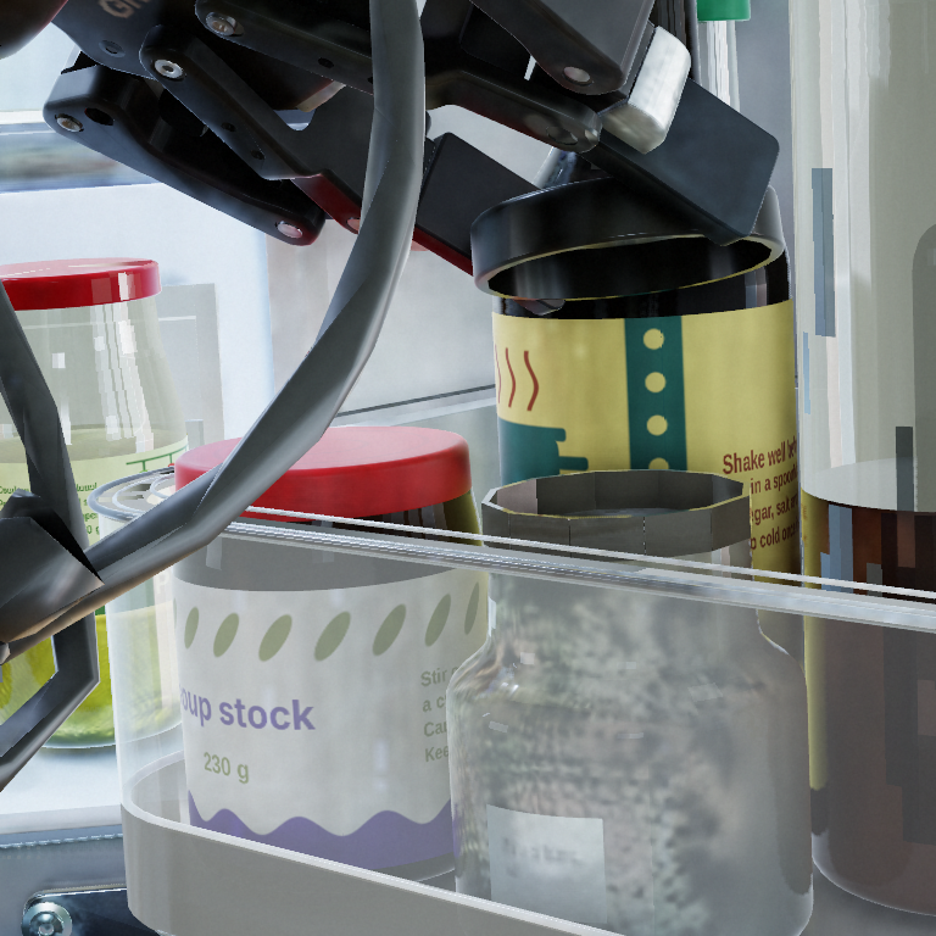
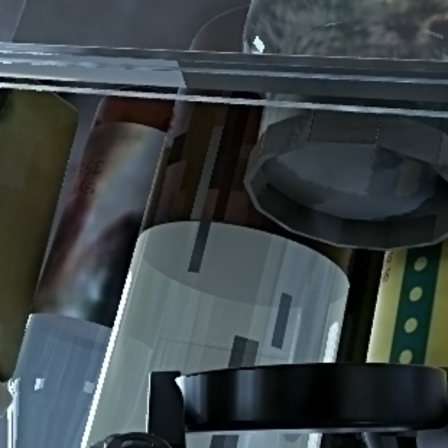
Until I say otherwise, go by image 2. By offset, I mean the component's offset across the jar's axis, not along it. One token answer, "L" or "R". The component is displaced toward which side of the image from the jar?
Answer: L
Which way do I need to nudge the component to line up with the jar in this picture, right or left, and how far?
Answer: Right, 2.4 mm
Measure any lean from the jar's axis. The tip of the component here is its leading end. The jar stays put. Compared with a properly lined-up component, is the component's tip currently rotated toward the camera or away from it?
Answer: The tip is rotated 8° toward the camera.
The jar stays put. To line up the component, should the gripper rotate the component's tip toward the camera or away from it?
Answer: Rotate the tip 8° away from the camera.
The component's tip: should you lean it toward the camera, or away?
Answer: away
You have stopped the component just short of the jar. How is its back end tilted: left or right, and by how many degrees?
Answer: Right, 14°
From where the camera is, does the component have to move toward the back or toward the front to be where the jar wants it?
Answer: front
